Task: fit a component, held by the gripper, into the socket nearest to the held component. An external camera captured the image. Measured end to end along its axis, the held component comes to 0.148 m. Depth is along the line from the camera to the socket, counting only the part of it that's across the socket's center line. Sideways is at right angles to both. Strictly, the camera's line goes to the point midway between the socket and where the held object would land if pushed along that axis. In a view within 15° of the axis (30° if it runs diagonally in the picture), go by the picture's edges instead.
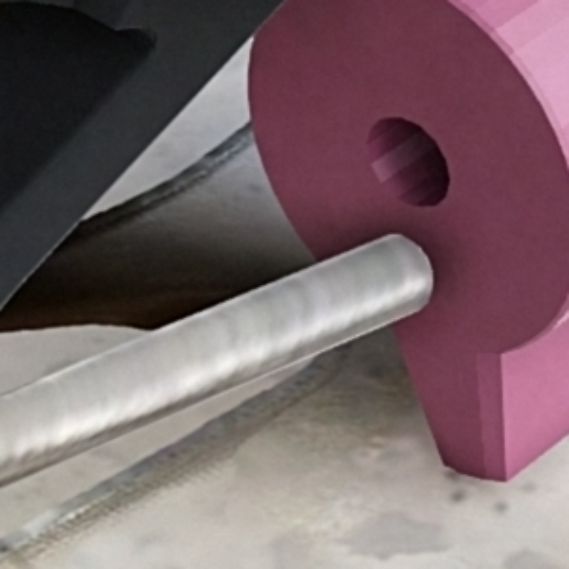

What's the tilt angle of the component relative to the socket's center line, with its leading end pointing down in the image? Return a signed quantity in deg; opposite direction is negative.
11
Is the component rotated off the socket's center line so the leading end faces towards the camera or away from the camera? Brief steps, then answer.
If it were straight, the component would be seen about 51° from end-on
It's seen about 54° from end-on
Its back end leans 54 - 51 = 3° away from the camera, so its leading end points towards the camera
Answer: Towards
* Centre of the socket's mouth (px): (408, 162)
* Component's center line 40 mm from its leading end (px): (74, 404)
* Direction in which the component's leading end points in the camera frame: [0.77, -0.27, 0.57]
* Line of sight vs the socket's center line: 50°
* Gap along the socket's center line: 3.5 mm
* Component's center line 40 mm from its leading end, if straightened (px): (123, 472)
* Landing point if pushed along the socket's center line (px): (437, 251)
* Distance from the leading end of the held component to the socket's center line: 9.3 mm
